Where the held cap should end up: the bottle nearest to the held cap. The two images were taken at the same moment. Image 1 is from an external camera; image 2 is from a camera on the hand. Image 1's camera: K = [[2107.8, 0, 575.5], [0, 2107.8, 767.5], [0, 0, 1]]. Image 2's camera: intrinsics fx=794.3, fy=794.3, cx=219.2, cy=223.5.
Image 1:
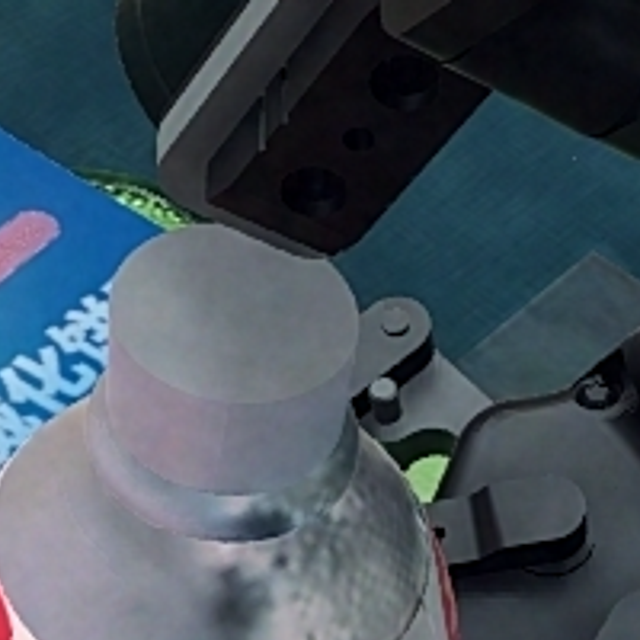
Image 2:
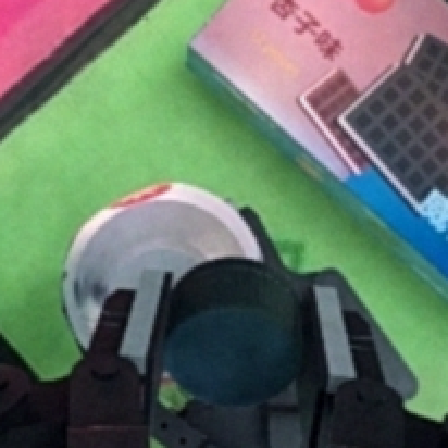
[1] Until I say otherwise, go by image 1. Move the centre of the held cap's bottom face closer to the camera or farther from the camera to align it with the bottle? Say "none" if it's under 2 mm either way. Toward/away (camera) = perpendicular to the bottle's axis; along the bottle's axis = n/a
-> Closer
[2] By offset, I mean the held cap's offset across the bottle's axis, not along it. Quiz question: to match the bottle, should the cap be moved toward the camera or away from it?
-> Toward it
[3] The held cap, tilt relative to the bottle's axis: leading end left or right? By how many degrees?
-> Left, 32.3 degrees
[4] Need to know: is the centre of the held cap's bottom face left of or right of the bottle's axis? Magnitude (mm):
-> Left, 2.1 mm
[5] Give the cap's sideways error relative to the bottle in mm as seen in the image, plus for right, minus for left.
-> -2.1 mm
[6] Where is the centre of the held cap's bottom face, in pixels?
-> [237, 98]
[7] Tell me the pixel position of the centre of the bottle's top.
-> [235, 309]
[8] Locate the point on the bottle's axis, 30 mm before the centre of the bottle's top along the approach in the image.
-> [259, 86]
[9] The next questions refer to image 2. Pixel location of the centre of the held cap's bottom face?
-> [234, 310]
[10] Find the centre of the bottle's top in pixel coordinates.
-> [162, 301]
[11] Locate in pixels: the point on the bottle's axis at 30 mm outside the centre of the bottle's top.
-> [161, 316]
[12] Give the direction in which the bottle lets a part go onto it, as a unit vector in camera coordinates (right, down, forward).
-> [-0.06, -0.01, 1.00]
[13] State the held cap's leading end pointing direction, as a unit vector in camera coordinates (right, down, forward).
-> [0.04, -0.54, 0.84]
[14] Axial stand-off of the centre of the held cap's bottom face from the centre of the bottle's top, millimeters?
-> 14.1 mm
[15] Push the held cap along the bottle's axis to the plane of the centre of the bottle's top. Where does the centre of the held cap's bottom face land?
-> [230, 303]
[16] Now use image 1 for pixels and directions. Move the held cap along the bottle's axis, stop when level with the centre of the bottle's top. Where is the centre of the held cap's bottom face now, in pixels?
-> [227, 198]
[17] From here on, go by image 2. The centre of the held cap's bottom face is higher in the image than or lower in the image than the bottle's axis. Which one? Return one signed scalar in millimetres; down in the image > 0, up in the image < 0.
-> 0.7
